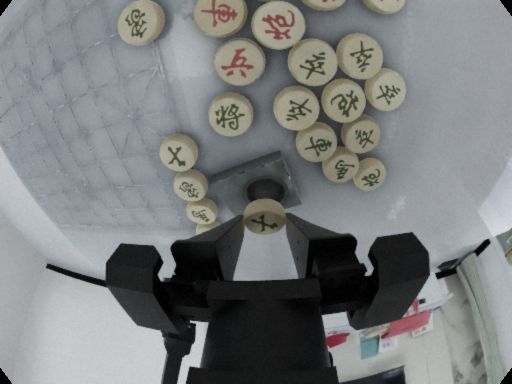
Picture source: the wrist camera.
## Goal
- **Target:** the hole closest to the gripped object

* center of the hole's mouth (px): (265, 193)
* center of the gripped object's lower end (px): (264, 211)
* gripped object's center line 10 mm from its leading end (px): (264, 220)
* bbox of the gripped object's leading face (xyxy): [244, 198, 284, 223]
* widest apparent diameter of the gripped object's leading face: 39 px
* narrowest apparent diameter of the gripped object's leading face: 26 px
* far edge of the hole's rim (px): (265, 206)
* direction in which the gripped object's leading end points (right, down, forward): [0.02, -0.70, 0.72]
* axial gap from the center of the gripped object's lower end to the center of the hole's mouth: 28.6 mm
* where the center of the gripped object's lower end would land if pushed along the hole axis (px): (264, 189)

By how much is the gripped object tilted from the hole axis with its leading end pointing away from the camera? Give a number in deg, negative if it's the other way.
-1

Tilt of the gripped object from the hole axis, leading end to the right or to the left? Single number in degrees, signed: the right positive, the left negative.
-1

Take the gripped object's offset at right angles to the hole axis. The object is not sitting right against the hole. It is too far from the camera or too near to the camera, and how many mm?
Too near to the camera, by 5.2 mm.

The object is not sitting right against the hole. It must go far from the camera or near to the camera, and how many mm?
Far from the camera, by 5.2 mm.
